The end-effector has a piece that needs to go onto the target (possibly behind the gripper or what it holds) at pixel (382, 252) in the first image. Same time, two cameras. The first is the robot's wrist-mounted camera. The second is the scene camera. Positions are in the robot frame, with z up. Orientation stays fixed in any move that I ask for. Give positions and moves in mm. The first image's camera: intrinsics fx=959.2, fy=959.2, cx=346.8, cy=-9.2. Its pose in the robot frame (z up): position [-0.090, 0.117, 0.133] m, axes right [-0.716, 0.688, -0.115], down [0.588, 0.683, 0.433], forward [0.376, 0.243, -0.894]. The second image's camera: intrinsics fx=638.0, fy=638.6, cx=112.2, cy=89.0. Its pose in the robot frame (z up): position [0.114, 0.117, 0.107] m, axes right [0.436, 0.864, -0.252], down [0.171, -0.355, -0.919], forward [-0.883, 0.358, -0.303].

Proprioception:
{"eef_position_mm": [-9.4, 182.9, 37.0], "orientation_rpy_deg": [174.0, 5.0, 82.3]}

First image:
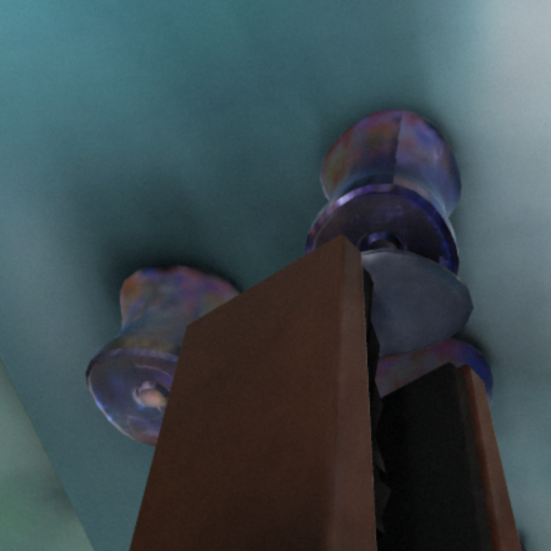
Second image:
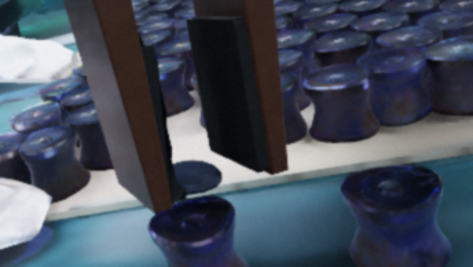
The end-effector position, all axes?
[-9.4, 182.9, 37.0]
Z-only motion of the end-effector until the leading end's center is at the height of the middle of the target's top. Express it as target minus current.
[0.0, 0.0, -9.8]
